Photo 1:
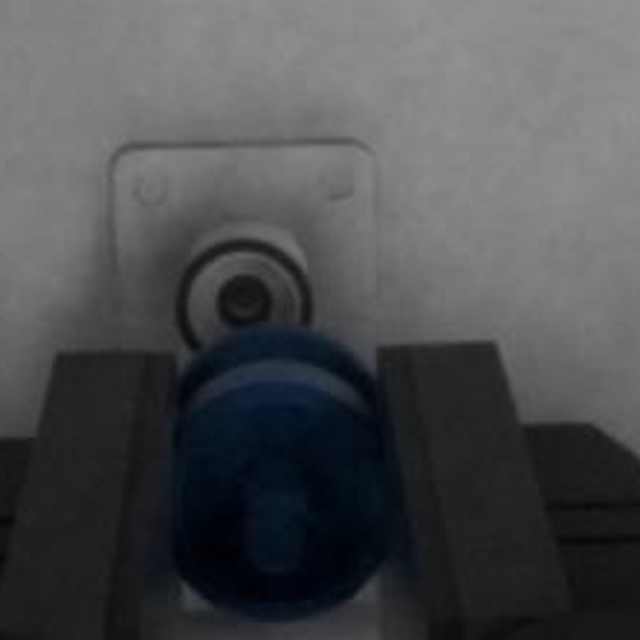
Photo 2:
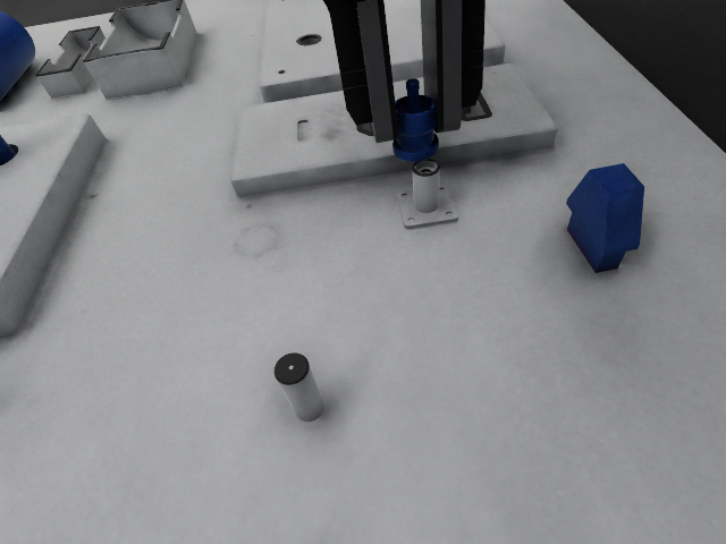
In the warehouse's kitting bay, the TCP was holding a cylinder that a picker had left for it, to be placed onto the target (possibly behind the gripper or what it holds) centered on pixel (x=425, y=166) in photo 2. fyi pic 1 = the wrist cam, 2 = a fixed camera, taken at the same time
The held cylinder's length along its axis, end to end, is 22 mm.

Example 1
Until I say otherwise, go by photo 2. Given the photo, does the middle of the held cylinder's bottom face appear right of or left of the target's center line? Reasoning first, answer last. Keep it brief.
Leading end at (415, 150), target at (425, 166)
Gap along the axis ≈ 1.0 mm
Pushed straight on, it lands at (416, 152)
Its miss has a component of 9.5 px left
Scale that way ≈ 3.23 px/mm
Offset = 9.5 / 3.23 = 2.9 mm
So: Left
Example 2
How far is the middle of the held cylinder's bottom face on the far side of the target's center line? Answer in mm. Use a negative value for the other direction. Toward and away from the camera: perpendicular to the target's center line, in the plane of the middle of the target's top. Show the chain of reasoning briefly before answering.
Leading end at (415, 150), target at (425, 166)
Gap along the axis ≈ 1.0 mm
Pushed straight on, it lands at (416, 152)
Its miss has a component of 14.2 px away from the camera
Scale that way ≈ 1.95 px/mm
Offset = 14.2 / 1.95 = 7.3 mm
So: +7.3
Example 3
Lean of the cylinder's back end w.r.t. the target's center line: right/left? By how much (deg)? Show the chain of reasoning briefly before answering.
Leading end at (415, 150)
20 mm back along its center line: (413, 88)
If it were straight, that would be at (413, 90)
The difference has a component of 0.9 px left
At about 3.54 px/mm, that's 0.9 / 3.54 = 0.3 mm
Its back end leans asin(0.3 / 20) = 1° that way, so its leading end points right
So: Left, 1°
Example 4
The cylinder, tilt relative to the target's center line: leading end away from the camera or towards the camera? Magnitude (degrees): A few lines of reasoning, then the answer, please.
If it were straight, the cylinder would be seen about 55° from end-on
It's seen about 59° from end-on
Its back end leans 59 - 55 = 4° away from the camera, so its leading end points towards the camera
So: Towards, 4°
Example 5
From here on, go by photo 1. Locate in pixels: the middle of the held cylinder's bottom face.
(273, 437)
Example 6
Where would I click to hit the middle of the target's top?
(243, 309)
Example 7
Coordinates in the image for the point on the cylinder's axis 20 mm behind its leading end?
(276, 528)
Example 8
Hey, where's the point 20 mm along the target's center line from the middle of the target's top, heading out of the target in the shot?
(241, 356)
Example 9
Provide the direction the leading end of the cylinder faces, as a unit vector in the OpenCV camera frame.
[-0.03, -0.01, 1.00]
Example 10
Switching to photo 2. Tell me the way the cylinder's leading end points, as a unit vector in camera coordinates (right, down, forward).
[0.12, 0.69, 0.71]
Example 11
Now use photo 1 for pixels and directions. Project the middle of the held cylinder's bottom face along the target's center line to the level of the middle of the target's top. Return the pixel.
(273, 434)
